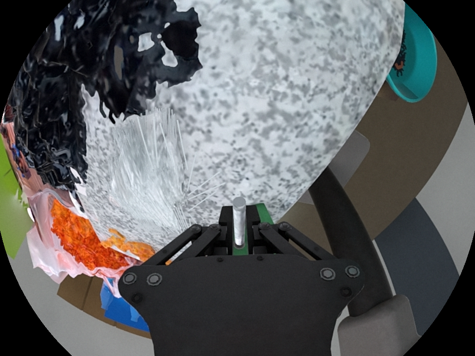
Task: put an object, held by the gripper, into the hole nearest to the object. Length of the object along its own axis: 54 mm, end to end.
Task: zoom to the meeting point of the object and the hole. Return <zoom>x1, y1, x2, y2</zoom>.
<zoom>190, 200, 290, 300</zoom>
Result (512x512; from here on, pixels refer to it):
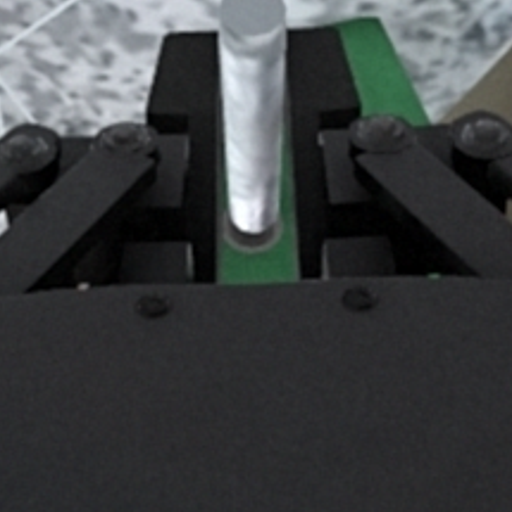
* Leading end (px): (254, 210)
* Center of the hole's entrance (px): (252, 225)
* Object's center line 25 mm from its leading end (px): (253, 137)
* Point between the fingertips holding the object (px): (252, 65)
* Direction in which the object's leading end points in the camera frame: [0.01, 0.73, 0.68]
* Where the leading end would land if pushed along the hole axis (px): (254, 235)
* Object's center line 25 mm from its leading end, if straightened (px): (253, 125)
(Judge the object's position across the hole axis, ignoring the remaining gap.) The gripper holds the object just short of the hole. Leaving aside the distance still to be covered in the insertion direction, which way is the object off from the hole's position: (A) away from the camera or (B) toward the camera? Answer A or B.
B
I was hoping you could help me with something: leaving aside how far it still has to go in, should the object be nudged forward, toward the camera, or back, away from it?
back
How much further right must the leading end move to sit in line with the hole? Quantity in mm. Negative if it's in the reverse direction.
-0.4
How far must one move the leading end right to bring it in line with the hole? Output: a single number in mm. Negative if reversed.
-0.4
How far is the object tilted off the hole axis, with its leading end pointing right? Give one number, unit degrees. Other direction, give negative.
0
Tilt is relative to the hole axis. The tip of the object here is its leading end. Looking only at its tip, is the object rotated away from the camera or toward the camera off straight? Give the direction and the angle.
Away from the camera, 5°
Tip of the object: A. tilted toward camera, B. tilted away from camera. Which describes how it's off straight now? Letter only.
B
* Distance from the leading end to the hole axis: 2.1 mm
